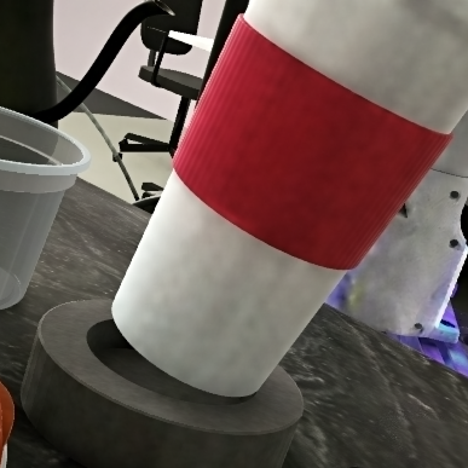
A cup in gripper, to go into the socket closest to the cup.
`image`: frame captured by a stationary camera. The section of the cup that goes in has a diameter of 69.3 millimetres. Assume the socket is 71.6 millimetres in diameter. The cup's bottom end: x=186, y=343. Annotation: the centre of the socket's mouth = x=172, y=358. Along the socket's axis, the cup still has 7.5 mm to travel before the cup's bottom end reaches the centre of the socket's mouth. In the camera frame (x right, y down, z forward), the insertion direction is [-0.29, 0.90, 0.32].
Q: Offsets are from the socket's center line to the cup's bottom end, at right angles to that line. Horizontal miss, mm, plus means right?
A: 3.3 mm
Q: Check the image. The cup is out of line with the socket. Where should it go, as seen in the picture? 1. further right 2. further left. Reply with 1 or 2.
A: 2
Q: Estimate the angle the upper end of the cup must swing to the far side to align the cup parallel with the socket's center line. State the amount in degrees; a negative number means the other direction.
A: 3.1
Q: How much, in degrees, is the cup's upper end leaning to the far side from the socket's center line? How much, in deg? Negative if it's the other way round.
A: -3.1
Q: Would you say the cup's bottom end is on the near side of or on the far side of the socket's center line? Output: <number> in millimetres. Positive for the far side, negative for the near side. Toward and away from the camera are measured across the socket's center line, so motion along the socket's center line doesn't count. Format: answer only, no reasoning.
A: 1.9
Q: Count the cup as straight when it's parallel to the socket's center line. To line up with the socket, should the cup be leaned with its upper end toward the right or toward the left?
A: Its upper end should be leaned toward the left.
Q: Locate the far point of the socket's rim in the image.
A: x=183, y=329
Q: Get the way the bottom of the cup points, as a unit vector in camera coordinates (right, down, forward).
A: [-0.45, 0.81, 0.37]
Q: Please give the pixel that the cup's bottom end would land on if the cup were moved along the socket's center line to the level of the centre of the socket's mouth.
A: x=181, y=359
